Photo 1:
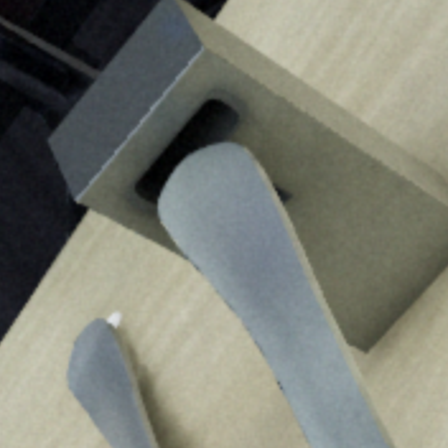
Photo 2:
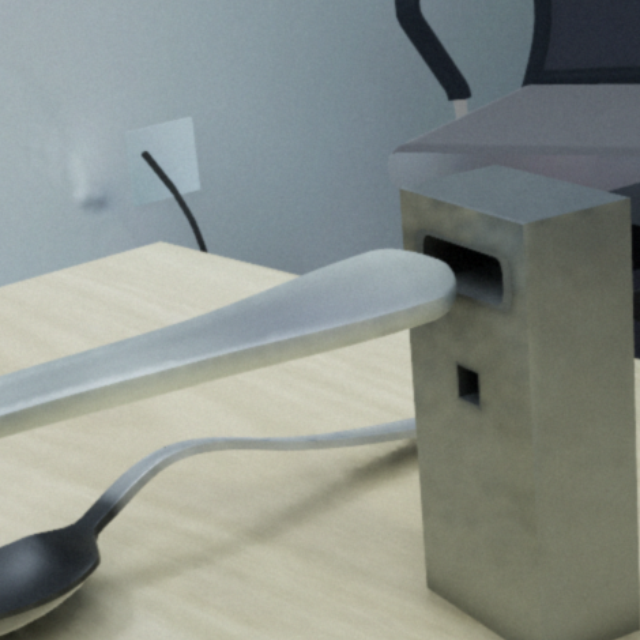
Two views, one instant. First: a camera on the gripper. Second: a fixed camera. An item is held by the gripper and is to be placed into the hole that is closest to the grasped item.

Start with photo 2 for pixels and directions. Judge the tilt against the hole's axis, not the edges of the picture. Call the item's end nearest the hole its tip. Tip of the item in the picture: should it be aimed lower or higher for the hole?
lower

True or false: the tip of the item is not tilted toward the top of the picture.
False

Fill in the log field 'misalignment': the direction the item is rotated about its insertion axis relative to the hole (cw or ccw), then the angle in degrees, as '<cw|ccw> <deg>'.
cw 14

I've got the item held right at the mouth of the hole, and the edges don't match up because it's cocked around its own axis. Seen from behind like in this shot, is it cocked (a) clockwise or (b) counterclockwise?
a

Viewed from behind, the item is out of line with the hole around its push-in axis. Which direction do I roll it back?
Counterclockwise
